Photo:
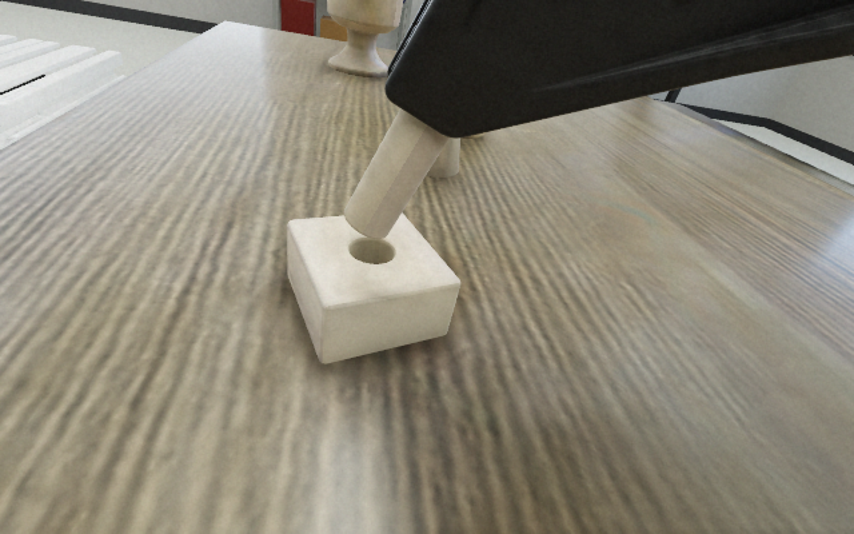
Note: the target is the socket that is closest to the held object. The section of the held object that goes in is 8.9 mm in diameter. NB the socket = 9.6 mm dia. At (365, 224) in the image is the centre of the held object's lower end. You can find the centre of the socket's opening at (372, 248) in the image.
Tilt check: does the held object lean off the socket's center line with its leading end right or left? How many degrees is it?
Left, 22°
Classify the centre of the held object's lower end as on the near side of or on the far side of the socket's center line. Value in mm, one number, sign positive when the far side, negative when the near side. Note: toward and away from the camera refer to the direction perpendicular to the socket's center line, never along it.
-9.2
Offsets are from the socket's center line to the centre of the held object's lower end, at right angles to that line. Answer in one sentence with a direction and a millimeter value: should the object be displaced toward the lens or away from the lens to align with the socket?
It should be displaced 9.2 mm away from the lens.
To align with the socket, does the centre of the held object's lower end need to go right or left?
Right
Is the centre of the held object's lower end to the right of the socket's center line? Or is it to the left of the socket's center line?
Left
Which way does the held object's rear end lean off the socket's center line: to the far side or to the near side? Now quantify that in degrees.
0°
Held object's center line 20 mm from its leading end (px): (423, 128)
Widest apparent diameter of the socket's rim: 46 px
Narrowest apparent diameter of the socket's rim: 25 px
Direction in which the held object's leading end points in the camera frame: [-0.53, 0.71, 0.47]
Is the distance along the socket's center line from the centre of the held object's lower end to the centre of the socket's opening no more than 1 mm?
No
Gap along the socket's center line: 11.1 mm
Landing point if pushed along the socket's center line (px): (359, 273)
